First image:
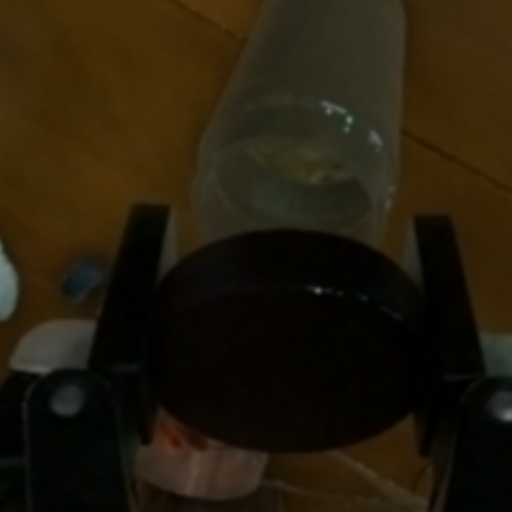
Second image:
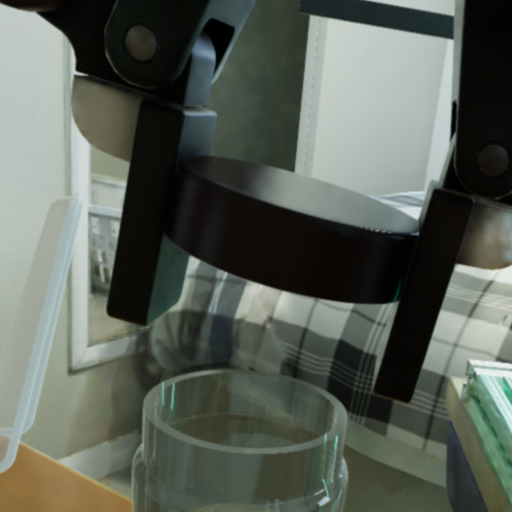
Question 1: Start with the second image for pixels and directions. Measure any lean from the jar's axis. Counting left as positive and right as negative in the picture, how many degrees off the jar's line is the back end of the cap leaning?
-8°
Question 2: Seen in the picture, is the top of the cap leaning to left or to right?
right
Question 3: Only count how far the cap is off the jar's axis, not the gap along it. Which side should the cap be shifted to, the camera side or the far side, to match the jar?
The camera side, 1.3 mm.
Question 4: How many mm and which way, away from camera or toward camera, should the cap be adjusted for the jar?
1.3 mm toward the camera.
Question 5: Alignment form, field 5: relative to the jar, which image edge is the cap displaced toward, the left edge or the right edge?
Right edge
